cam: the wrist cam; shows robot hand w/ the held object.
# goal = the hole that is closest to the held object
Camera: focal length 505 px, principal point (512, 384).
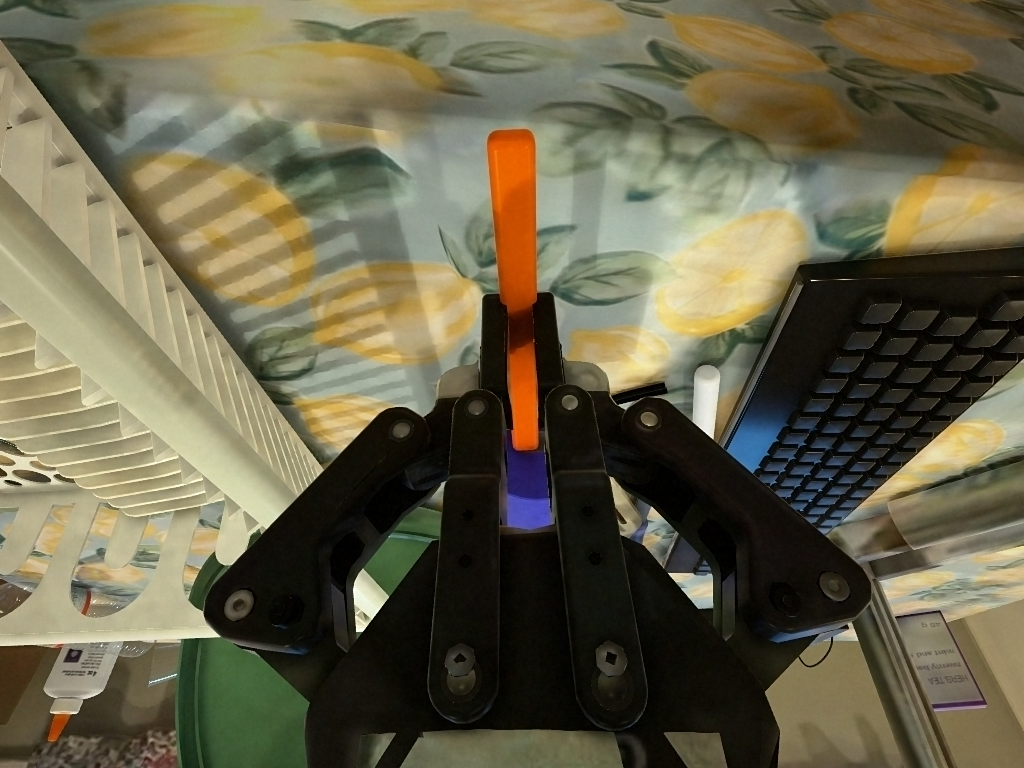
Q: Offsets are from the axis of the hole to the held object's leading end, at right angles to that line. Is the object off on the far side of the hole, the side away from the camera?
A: No
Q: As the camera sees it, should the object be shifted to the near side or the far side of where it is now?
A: the far side
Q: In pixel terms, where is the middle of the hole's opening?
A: (536, 441)
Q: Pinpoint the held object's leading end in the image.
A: (525, 445)
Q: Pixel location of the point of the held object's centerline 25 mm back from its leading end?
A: (524, 412)
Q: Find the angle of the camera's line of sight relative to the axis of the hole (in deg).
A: 30.9
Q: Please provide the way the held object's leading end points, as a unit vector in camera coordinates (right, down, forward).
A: [0.05, 0.61, 0.79]
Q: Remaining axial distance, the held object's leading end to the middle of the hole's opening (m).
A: 0.001 m
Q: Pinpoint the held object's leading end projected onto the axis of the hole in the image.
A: (536, 441)
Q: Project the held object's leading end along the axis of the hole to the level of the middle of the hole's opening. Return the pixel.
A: (525, 446)
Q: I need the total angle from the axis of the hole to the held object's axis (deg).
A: 0.1
